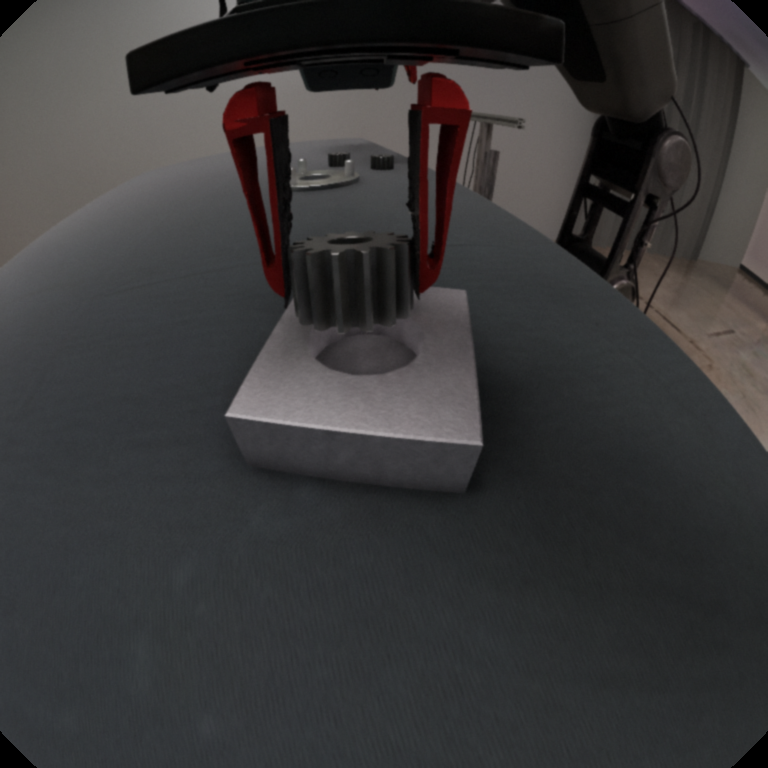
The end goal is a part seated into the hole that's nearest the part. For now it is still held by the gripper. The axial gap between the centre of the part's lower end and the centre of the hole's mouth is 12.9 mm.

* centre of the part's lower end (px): (354, 309)
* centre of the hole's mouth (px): (365, 336)
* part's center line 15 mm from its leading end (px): (352, 269)
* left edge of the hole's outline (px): (307, 338)
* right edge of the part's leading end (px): (412, 306)
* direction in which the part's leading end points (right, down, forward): [0.03, 0.84, 0.54]
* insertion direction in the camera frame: [-0.02, 0.72, 0.69]
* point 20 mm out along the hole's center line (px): (365, 290)
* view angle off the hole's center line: 54.0°
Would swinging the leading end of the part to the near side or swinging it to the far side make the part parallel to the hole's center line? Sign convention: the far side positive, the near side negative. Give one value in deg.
10.9
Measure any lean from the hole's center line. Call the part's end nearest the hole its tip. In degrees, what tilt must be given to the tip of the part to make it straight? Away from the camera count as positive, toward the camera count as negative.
+10.9°
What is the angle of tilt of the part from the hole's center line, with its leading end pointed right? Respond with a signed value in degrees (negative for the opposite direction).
1.7
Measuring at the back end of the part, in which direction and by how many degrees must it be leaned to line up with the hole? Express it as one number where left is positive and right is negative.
-1.7°
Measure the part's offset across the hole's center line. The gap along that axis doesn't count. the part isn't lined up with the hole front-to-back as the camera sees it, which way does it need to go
back, away from the camera
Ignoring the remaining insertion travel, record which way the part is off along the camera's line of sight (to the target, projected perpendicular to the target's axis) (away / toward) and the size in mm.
Toward, 1.3 mm
